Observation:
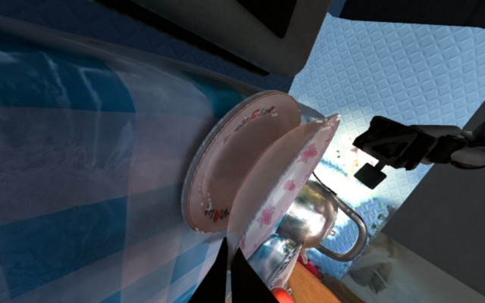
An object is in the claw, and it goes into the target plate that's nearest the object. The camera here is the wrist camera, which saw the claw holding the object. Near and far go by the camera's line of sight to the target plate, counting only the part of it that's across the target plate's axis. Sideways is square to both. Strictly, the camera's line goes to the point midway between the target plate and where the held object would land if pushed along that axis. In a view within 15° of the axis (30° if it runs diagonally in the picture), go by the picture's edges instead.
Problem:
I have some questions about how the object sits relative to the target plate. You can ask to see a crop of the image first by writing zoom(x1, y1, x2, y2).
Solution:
zoom(120, 43, 380, 303)
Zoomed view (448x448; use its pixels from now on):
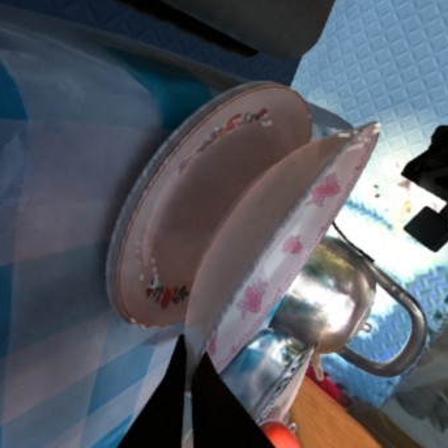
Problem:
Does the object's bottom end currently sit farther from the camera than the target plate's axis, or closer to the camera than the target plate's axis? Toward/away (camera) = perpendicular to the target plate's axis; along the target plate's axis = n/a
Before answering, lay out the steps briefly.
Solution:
Leading end at (248, 228), target plate at (233, 221)
Gap along the axis ≈ 10.3 mm
Pushed straight in, it lands at (236, 220)
Its miss has a component of 2.2 px farther from the camera
Scale that way ≈ 0.65 px/mm
Offset = 2.2 / 0.65 = 3.4 mm
Final answer: farther
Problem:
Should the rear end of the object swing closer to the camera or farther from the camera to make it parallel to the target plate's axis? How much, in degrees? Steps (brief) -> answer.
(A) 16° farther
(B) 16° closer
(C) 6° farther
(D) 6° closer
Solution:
If it were straight, the object would be seen about 68° from end-on
It's seen about 74° from end-on
Its rear end leans 74 - 68 = 6° farther from the camera, so its leading end points closer to the camera
Final answer: D
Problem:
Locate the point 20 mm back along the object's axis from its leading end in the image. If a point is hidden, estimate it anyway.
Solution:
(274, 247)
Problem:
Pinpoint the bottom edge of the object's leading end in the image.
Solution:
(203, 292)
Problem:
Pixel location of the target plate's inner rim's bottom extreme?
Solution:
(162, 323)
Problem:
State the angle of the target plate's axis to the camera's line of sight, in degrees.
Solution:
64
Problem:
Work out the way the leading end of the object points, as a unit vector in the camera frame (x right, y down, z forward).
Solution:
[-0.74, -0.51, 0.44]
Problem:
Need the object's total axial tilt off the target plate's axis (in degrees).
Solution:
7
